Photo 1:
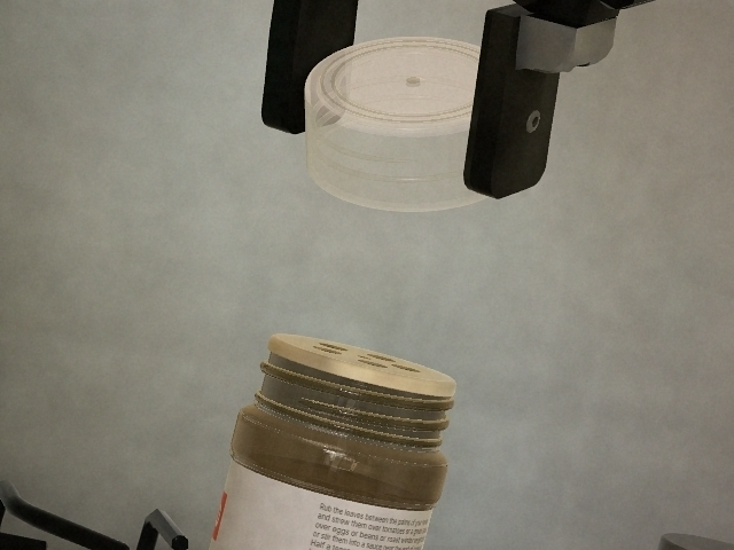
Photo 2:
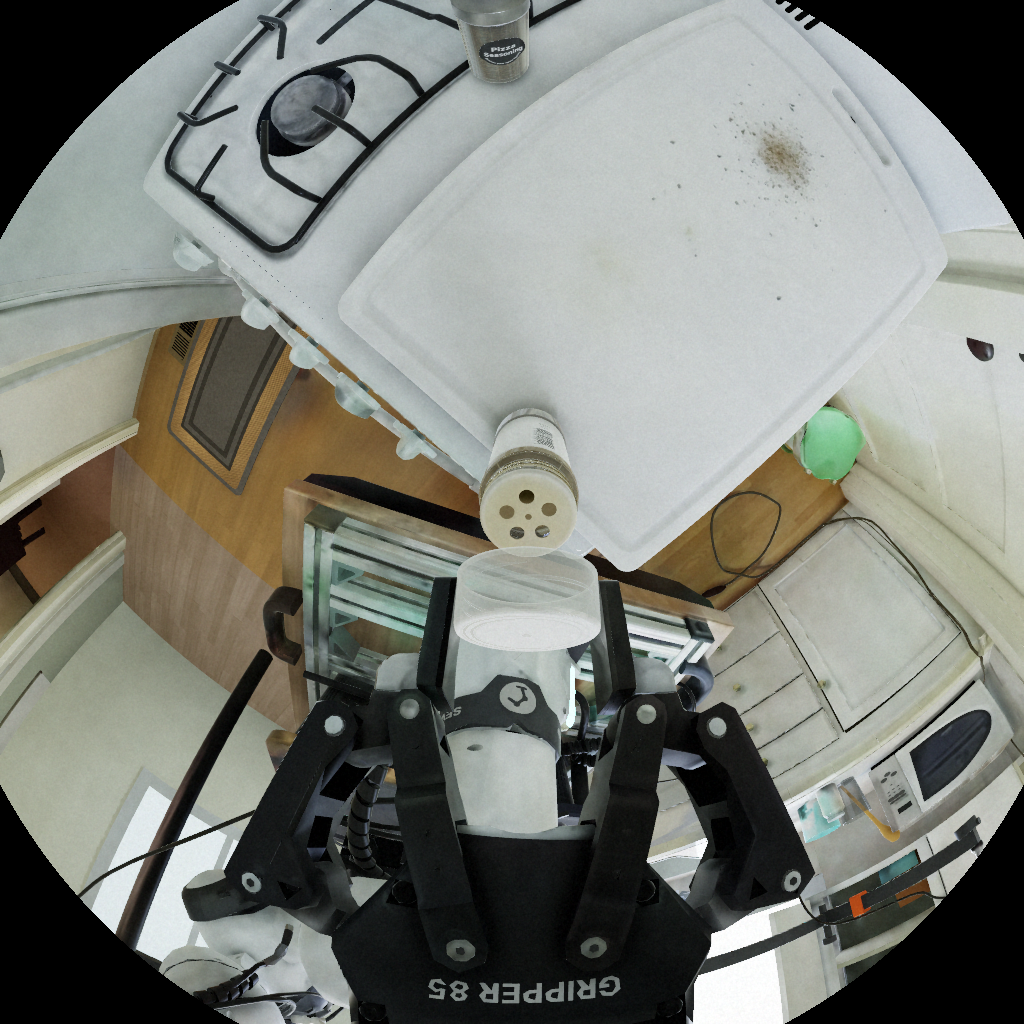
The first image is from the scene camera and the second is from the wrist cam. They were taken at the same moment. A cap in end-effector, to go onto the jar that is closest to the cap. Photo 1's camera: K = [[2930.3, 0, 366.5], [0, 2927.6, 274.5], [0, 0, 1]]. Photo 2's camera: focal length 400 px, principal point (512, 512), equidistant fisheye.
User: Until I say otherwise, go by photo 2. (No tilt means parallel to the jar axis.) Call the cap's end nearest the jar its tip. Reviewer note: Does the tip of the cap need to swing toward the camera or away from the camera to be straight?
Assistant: The tip needs to swing 29° away from the camera.
